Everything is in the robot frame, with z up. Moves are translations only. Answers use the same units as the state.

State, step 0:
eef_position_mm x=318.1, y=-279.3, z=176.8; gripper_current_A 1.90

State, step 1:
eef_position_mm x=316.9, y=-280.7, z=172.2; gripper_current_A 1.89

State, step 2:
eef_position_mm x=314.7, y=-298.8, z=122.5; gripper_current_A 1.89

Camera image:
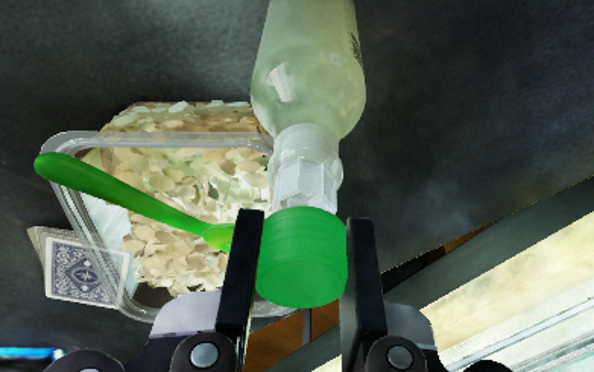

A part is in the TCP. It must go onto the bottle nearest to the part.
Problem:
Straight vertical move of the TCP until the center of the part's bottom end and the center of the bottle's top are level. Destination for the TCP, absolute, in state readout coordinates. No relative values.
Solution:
x=314.7, y=-298.8, z=113.8
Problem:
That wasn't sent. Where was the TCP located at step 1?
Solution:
x=316.9, y=-280.7, z=172.2
